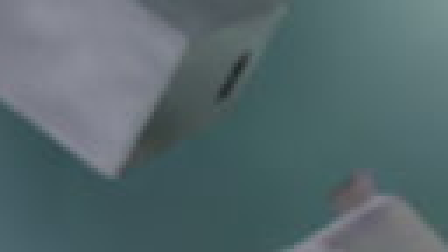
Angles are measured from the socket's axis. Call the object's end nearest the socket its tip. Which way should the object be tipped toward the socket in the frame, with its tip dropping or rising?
dropping
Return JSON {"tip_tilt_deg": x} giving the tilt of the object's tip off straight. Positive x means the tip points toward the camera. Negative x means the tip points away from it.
{"tip_tilt_deg": -7.6}
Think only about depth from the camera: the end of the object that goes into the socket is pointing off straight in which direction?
Away from the camera
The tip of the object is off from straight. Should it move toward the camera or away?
toward
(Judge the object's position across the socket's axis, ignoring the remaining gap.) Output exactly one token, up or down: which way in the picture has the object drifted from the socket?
down
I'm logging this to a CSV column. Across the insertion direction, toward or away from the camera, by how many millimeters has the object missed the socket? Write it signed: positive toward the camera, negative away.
-2.7
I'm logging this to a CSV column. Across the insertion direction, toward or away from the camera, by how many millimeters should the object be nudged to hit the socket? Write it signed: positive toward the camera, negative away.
2.7
